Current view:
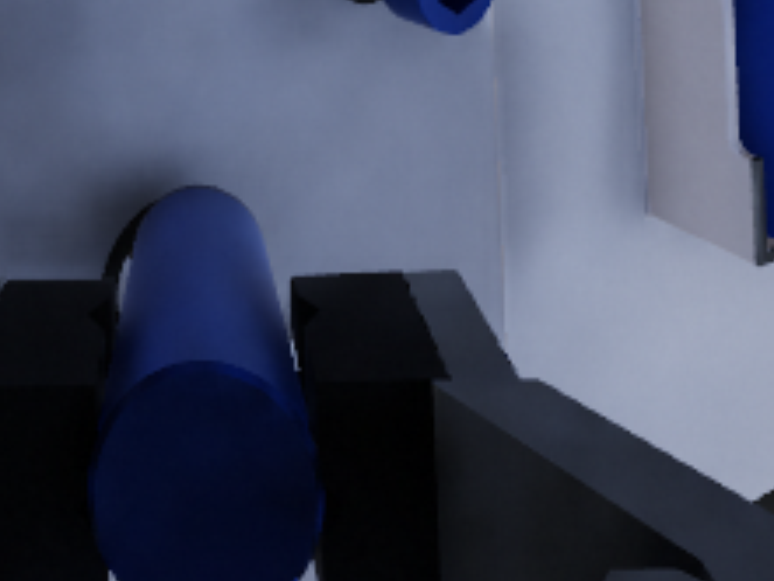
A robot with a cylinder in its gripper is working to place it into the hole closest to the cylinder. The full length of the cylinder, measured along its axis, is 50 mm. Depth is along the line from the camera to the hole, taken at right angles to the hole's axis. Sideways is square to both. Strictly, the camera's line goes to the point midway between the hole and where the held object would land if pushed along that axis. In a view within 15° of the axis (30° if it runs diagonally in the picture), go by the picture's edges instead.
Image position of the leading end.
x=199, y=254
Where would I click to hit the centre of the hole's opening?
x=178, y=281
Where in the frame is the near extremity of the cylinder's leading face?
x=157, y=199
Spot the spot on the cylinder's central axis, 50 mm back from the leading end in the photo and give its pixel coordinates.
x=206, y=494
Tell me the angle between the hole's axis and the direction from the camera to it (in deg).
37°
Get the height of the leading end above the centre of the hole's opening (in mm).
7 mm
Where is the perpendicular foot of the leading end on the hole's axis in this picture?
x=203, y=309
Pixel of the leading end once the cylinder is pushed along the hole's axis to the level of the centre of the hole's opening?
x=175, y=229
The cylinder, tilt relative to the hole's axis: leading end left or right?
right
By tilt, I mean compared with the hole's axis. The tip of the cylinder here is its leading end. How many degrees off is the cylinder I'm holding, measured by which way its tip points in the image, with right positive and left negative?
13°
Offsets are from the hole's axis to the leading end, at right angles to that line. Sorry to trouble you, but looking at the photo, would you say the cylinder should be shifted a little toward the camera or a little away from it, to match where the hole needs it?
away
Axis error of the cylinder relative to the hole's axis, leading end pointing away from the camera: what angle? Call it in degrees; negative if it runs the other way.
26
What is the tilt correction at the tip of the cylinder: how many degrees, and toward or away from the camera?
26° toward the camera
